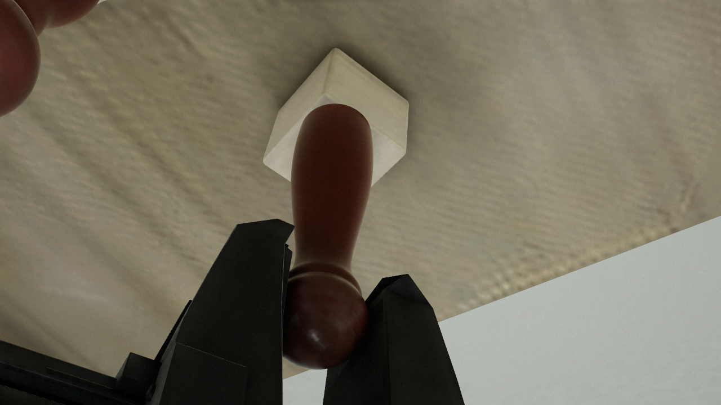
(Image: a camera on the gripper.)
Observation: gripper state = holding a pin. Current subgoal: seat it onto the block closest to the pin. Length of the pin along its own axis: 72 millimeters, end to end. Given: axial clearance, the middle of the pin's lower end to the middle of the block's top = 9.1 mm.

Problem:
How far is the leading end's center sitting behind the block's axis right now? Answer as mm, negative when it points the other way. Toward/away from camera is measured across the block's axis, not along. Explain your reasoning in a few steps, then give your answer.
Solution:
Leading end at (336, 133), block at (333, 159)
Gap along the axis ≈ 9.1 mm
Pushed straight on, it lands at (338, 114)
Its miss has a component of 45.4 px toward the viewer
Scale that way ≈ 3.14 px/mm
Offset = 45.4 / 3.14 = 14.5 mm
Final answer: -14.5
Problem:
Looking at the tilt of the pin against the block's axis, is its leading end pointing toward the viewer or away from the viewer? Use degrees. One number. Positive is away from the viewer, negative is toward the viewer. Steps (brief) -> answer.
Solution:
If it were straight, the pin would be seen about 33° from end-on
It's seen about 32° from end-on
Its rear end leans 33 - 32 = 1° toward the viewer, so its leading end points away from the viewer
Final answer: 1
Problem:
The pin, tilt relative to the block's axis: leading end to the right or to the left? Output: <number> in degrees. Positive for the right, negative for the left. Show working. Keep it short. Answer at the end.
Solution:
Leading end at (336, 133)
50 mm back along its center line: (322, 269)
If it were straight, that would be at (316, 270)
The difference has a component of 6.2 px to the right
At about 5.09 px/mm, that's 6.2 / 5.09 = 1.2 mm
Its rear end leans asin(1.2 / 50) = 1° that way, so its leading end points to the left
Final answer: -1
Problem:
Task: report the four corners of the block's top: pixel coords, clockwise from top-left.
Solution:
(324, 93), (407, 154), (341, 217), (260, 164)
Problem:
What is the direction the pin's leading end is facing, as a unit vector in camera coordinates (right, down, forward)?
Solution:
[0.03, -0.61, 0.79]
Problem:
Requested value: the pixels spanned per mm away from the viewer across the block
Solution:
3.0
